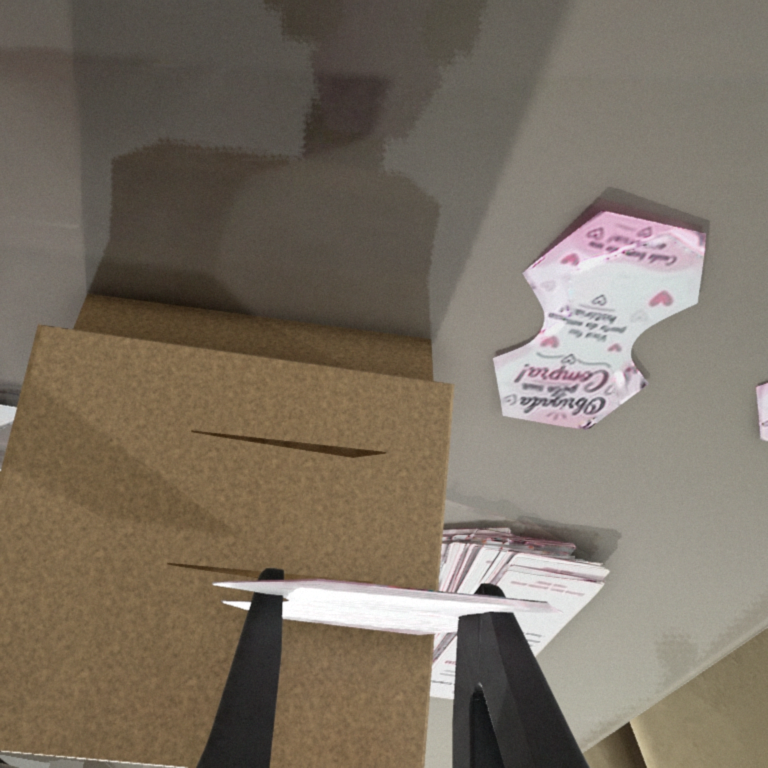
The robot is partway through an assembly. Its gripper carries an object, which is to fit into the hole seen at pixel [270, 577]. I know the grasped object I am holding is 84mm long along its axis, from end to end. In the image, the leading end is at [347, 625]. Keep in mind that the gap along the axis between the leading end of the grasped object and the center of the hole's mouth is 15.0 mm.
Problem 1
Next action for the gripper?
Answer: Shift the object 16.4 mm to the left and 10.8 mm toward the top of the picture. Then push it straight in.
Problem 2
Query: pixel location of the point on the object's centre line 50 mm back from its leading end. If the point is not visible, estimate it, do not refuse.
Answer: [385, 609]
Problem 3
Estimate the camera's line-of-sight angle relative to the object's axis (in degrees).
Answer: 7°
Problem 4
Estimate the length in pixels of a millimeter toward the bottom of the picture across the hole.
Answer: 4.5
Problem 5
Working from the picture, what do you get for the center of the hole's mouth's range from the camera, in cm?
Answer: 19.5 cm
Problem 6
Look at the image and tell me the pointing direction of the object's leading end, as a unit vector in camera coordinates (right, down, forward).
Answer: [-0.16, 0.33, 0.93]
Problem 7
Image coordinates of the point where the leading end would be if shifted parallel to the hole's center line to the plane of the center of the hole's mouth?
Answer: [341, 627]
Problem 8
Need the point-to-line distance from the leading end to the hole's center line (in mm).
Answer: 19.6 mm
